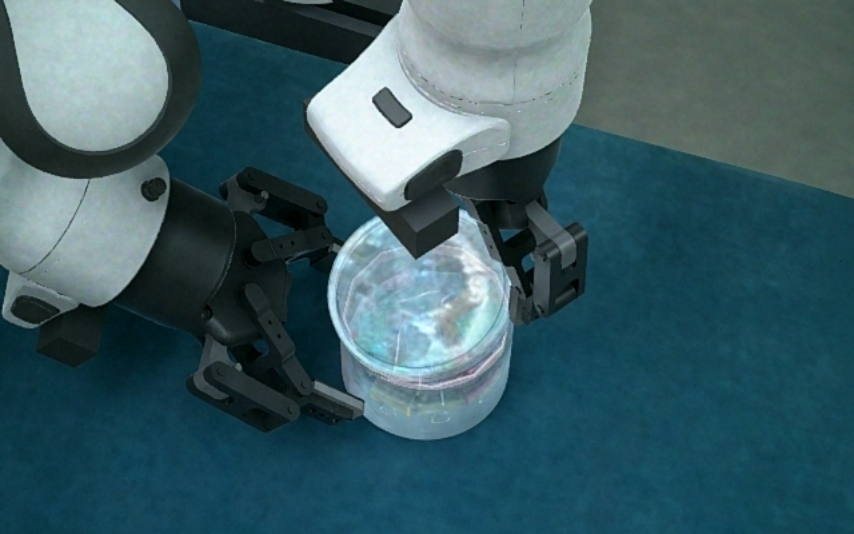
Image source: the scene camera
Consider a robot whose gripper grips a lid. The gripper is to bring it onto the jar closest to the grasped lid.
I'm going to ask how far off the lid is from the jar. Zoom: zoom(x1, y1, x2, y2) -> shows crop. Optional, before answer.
zoom(300, 180, 610, 490)
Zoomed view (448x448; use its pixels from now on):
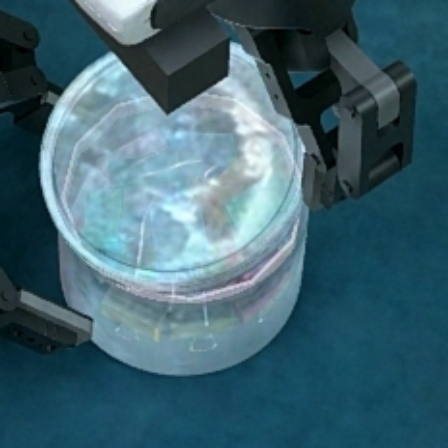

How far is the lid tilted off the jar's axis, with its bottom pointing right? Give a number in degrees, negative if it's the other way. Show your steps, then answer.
Bottom at (177, 167)
10 mm back along its center line: (174, 157)
If it were straight, that would be at (178, 154)
The difference has a component of 3.9 px left
At about 2.68 px/mm, that's 3.9 / 2.68 = 1.5 mm
Its upper end leans asin(1.5 / 10) = 9° that way, so its bottom points right
Final answer: 9

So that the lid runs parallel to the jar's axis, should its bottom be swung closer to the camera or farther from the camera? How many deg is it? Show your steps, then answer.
Bottom at (177, 167)
10 mm back along its center line: (174, 157)
If it were straight, that would be at (178, 154)
The difference has a component of 3.3 px closer to the camera
At about 2.32 px/mm, that's 3.3 / 2.32 = 1.4 mm
Its upper end leans asin(1.4 / 10) = 8° that way, so its bottom points farther from the camera
Final answer: 8° closer

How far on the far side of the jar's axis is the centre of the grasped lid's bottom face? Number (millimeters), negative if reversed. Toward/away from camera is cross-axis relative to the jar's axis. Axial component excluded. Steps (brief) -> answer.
Bottom at (177, 167), jar at (183, 192)
Gap along the axis ≈ 23.6 mm
Pushed straight on, it lands at (176, 198)
Its miss has a component of 6.8 px closer to the camera
Scale that way ≈ 2.27 px/mm
Offset = 6.8 / 2.27 = 3.0 mm
Final answer: -3.0
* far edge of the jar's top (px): (186, 88)
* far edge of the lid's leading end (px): (179, 44)
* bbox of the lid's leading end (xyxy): [45, 44, 312, 295]
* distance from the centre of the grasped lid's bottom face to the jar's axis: 3.8 mm
